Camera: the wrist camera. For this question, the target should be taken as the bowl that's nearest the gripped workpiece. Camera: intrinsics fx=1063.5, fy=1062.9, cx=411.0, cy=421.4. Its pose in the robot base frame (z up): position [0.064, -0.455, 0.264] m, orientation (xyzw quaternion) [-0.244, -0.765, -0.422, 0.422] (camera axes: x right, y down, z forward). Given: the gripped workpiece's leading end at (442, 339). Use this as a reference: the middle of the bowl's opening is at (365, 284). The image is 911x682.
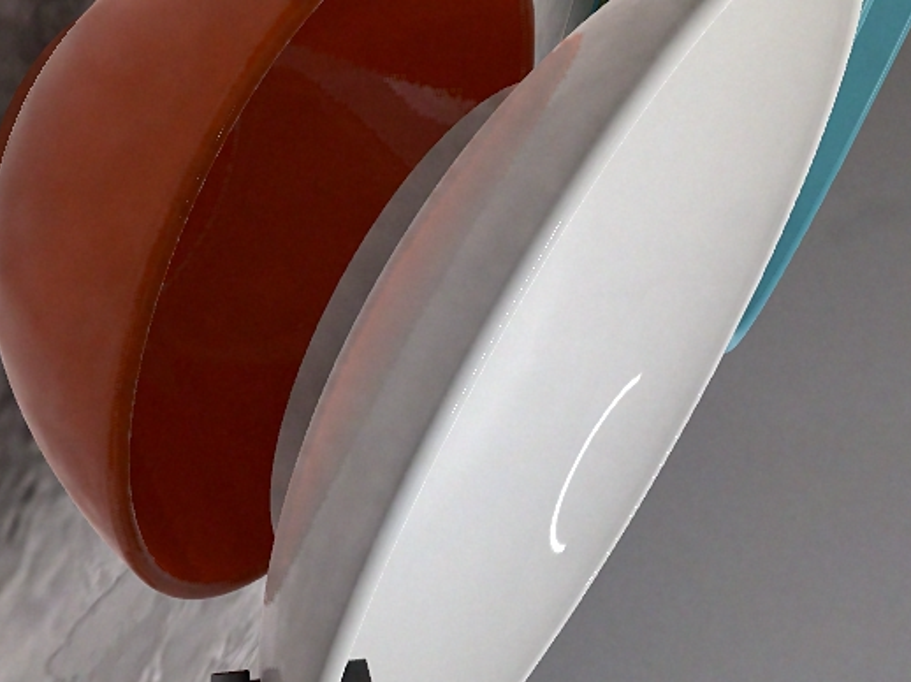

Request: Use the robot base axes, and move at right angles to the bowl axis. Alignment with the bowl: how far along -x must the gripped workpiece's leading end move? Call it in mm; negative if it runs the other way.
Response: -2.1

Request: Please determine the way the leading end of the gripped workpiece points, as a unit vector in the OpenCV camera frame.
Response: [-0.81, -0.48, 0.33]

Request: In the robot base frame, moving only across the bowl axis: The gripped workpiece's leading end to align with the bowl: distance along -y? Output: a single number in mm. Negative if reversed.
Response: 8.1

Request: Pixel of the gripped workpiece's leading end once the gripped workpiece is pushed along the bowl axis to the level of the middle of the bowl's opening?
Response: (374, 306)

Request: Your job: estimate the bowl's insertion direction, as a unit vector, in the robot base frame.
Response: [0.00, 0.00, -1.00]

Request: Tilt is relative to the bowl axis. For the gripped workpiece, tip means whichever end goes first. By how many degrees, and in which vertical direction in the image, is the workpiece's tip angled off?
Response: 3° up

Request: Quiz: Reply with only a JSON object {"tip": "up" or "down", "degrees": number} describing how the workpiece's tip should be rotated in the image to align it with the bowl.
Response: {"tip": "down", "degrees": 3}

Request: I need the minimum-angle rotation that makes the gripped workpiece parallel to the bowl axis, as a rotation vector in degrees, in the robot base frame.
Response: [-1, -4, 0]

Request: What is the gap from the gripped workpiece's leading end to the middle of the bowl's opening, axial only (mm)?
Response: 13.3

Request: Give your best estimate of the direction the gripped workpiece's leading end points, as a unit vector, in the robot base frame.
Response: [-0.06, 0.02, -1.00]

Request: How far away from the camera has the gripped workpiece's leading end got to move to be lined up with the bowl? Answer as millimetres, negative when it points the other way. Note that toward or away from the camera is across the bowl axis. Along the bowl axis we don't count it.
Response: -7.9

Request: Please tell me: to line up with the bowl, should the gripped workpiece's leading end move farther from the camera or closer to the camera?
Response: Closer

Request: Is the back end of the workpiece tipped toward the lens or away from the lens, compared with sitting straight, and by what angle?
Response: Toward the lens, 3°

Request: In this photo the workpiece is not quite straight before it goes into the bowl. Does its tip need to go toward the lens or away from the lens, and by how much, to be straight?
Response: Toward the lens, 3°
